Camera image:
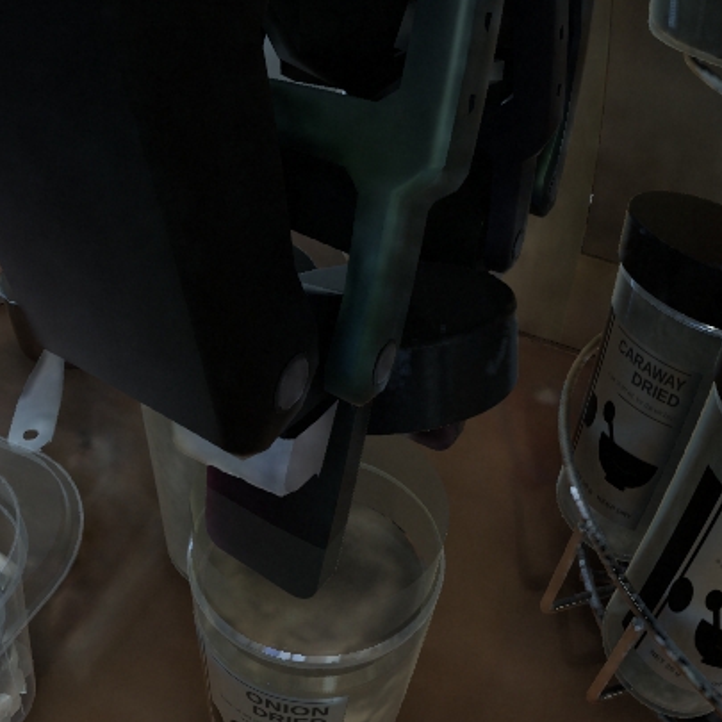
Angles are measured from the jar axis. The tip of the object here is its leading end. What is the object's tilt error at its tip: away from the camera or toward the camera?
The tip is off by 15° toward the camera.
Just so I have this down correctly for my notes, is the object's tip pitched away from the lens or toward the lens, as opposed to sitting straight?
Toward
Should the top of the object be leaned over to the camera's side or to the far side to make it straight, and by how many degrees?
To the camera's side, 15 degrees.
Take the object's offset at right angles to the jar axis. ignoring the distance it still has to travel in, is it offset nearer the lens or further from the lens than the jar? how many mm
further from the lens, 20.1 mm
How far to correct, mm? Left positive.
7.6 mm
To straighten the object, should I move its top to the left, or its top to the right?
Top to the right
